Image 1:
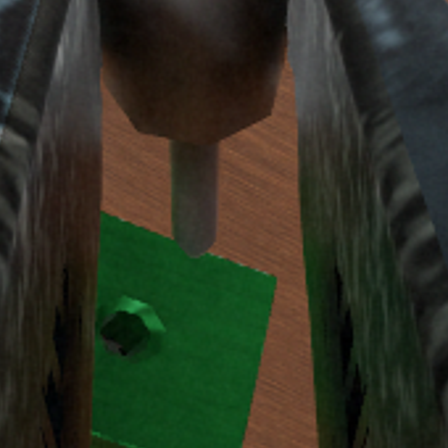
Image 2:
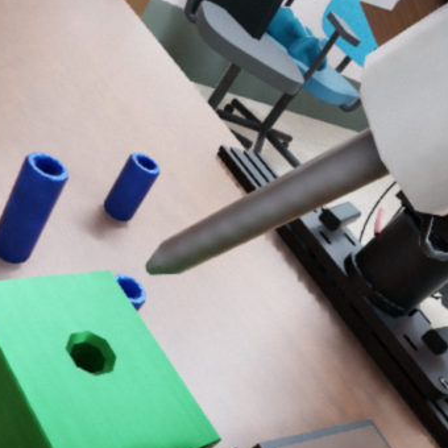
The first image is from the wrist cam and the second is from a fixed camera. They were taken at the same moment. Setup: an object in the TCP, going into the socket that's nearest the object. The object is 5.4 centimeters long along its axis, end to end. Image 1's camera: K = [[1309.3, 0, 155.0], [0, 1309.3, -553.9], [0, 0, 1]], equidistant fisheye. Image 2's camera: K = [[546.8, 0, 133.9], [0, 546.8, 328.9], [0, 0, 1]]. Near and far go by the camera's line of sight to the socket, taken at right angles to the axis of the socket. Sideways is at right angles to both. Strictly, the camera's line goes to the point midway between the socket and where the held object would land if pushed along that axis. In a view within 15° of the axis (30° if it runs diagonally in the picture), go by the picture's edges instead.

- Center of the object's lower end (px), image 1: x=195, y=251
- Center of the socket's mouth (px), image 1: x=129, y=329
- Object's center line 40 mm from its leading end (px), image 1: x=194, y=16
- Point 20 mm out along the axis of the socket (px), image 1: x=200, y=263
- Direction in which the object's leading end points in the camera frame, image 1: [0.02, 0.89, 0.45]
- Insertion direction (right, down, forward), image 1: [-0.37, 0.81, 0.45]
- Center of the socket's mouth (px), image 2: x=91, y=352
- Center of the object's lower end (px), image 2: x=149, y=269
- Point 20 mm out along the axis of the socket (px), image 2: x=155, y=261
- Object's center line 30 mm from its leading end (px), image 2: x=379, y=151
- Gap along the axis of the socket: 19 mm
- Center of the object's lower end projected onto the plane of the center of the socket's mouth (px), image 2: x=86, y=358
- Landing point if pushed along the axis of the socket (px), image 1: x=126, y=317

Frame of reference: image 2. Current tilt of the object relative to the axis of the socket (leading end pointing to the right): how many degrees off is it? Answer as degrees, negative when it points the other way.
-21

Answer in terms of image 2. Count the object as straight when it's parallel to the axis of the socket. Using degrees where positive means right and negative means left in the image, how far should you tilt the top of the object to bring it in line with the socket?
-21°

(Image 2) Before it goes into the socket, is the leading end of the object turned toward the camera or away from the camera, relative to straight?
away

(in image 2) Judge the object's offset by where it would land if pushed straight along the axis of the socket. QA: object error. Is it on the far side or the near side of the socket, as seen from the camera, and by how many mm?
Near side, 2 mm
